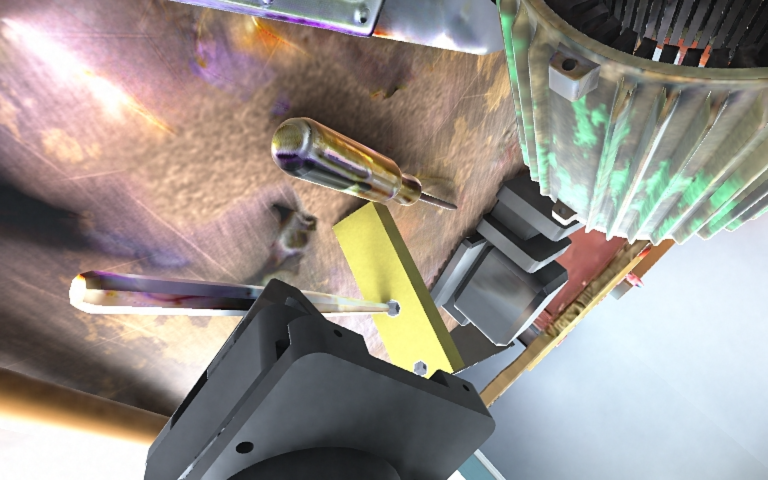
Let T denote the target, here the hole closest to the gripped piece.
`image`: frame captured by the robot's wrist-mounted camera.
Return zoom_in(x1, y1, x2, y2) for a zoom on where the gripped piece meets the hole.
zoom_in(340, 260, 440, 360)
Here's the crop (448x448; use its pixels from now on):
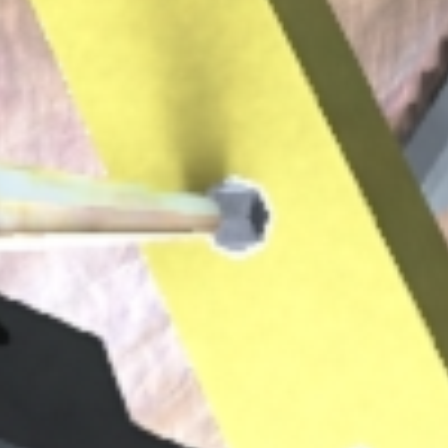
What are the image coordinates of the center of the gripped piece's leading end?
(204,217)
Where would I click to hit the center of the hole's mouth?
(236,217)
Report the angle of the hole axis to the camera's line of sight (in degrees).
25°
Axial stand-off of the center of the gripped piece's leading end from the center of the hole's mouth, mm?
0.6 mm
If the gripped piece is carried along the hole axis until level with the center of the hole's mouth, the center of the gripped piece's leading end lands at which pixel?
(205,217)
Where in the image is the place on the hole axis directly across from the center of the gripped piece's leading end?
(234,217)
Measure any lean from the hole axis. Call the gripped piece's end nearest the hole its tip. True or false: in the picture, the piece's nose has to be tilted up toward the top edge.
True
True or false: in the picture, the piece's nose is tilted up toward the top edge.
False
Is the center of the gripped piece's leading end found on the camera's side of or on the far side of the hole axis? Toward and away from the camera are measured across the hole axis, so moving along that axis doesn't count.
Far side
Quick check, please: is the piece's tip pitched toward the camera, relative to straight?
Yes
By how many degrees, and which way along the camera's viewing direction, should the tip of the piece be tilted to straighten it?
6° away from the camera
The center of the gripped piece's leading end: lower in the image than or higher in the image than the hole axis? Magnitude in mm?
Higher, 0.4 mm
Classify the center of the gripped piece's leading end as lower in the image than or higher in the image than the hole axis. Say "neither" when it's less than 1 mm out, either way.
neither
